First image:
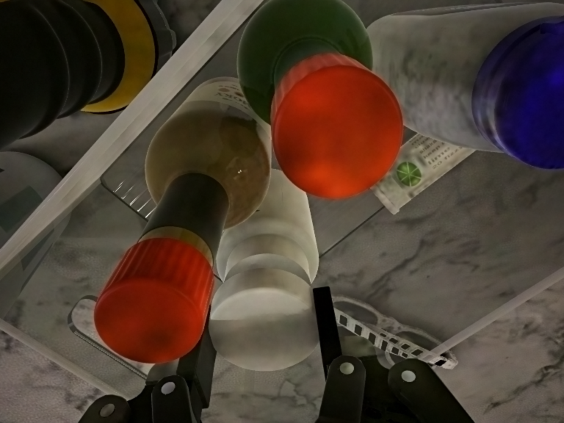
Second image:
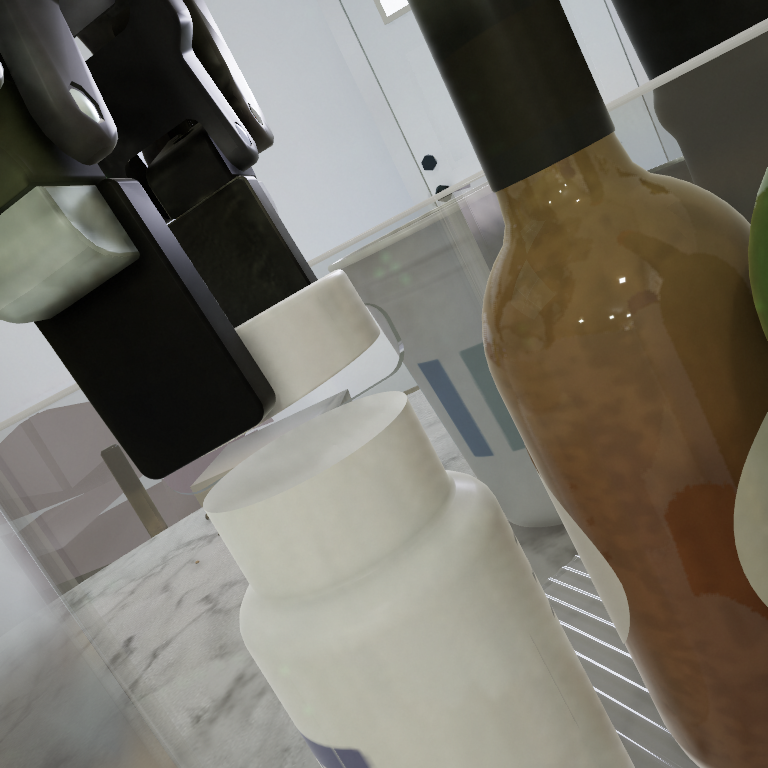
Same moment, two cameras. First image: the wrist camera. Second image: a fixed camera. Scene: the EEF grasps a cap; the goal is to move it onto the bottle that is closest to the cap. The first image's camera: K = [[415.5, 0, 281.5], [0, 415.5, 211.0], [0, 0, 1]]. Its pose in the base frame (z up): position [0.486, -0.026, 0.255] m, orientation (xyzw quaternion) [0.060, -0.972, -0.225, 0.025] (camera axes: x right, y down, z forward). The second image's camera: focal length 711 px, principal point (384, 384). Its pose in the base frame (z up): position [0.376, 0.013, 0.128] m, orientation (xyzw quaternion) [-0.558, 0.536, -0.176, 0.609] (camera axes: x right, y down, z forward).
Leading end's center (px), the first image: (265, 310)
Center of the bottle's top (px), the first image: (267, 291)
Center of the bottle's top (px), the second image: (305, 446)
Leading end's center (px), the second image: (268, 399)
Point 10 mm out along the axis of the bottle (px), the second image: (278, 397)
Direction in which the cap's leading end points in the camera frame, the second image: [0.50, 0.85, 0.18]
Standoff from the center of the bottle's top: 10.3 mm
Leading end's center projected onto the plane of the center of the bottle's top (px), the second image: (295, 449)
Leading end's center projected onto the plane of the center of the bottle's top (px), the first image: (265, 295)
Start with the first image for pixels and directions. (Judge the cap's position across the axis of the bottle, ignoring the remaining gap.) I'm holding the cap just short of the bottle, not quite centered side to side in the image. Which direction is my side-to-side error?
Leftward.
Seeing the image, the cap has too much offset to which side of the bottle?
The left
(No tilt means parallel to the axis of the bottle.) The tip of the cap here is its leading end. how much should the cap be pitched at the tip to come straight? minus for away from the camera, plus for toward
-3°
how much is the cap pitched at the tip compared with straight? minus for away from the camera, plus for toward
+3°
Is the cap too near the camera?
No
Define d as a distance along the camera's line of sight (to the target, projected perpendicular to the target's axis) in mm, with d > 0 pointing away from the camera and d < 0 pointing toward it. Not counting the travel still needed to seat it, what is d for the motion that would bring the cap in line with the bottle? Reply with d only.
-2.4
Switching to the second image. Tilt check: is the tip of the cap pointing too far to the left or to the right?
right
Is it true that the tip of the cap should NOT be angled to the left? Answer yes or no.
no
